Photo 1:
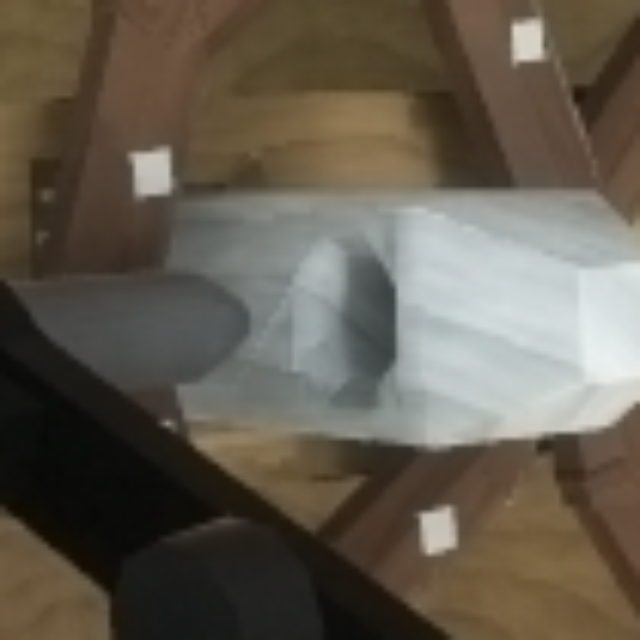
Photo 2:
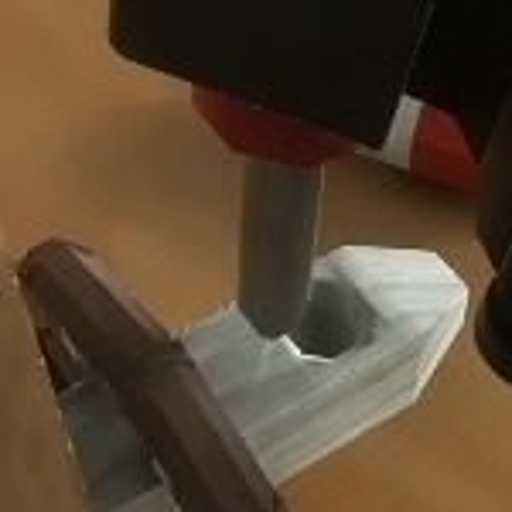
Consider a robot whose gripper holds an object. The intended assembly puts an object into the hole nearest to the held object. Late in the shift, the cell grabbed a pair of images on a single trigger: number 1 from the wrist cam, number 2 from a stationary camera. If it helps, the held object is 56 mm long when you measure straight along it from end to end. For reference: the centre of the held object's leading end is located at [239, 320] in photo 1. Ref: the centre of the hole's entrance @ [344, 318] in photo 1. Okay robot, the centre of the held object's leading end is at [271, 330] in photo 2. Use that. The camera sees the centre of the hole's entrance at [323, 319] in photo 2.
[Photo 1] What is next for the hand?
Tilt the object's tail end 5 degrees away from the camera, pivoting on its leading end. Shift the object 6 mm towards the camera. Then guide it straight in.
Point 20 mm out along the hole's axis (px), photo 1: [28, 344]
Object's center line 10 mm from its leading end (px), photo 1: [95, 333]
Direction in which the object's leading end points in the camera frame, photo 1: [0.76, 0.04, 0.65]
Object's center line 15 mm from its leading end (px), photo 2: [280, 217]
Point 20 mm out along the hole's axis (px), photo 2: [326, 176]
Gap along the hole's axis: 3 mm
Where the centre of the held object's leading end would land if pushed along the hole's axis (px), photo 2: [271, 348]
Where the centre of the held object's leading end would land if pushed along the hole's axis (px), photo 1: [283, 317]
